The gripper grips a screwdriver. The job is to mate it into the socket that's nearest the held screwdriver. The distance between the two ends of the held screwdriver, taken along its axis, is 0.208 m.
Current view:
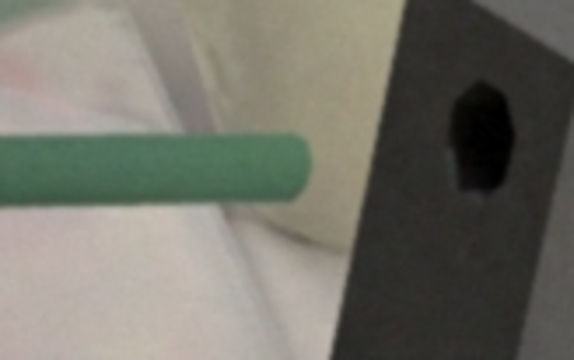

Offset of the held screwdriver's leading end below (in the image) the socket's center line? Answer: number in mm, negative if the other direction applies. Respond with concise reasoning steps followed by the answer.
Leading end at (294, 168), socket at (479, 143)
Gap along the axis ≈ 16.9 mm
Pushed straight in, it lands at (478, 165)
Its miss has a component of 21.5 px toward the bottom of the picture
Scale that way ≈ 12.41 px/mm
Offset = 21.5 / 12.41 = 1.7 mm
=> +1.7
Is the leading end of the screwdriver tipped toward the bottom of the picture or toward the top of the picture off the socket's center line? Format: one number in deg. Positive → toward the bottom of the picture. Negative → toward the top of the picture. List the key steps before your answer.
Leading end at (294, 168)
10 mm back along its center line: (185, 169)
If it were straight, that would be at (175, 170)
The difference has a component of 1.7 px toward the top of the picture
At about 13.54 px/mm, that's 1.7 / 13.54 = 0.1 mm
Its rear end leans asin(0.1 / 10) = 1° that way, so its leading end points toward the bottom of the picture
=> +1
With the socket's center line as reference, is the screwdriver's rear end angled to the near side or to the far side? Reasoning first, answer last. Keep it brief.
Leading end at (294, 168)
10 mm back along its center line: (185, 169)
If it were straight, that would be at (175, 170)
The difference has a component of 8.8 px to the near side
At about 6.63 px/mm, that's 8.8 / 6.63 = 1.3 mm
Its rear end leans asin(1.3 / 10) = 7° that way, so its leading end points to the far side
=> near side
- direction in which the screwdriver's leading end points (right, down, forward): [0.65, 0.04, 0.76]
